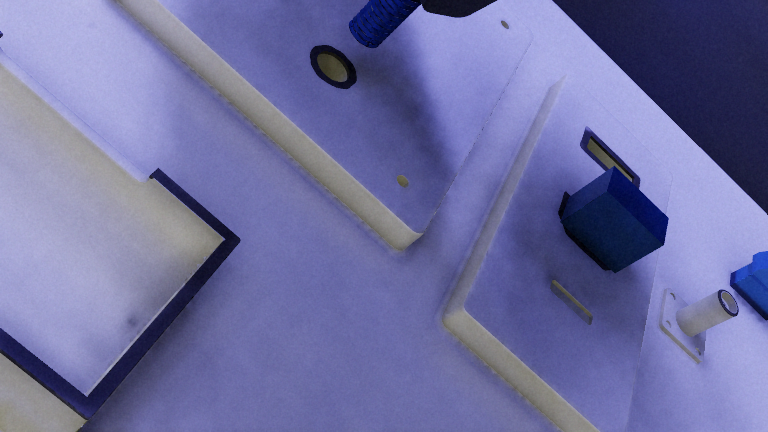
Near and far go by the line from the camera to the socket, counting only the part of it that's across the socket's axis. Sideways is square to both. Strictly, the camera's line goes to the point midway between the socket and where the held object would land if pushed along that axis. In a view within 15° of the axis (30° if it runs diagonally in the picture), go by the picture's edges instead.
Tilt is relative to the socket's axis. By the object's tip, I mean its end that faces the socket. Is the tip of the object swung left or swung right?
It's swung left.
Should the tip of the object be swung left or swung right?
It should be swung right.
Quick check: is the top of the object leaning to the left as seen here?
No.
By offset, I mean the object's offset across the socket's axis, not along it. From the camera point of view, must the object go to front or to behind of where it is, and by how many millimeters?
To behind, 1.6 mm
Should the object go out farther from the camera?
Yes
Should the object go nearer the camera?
No
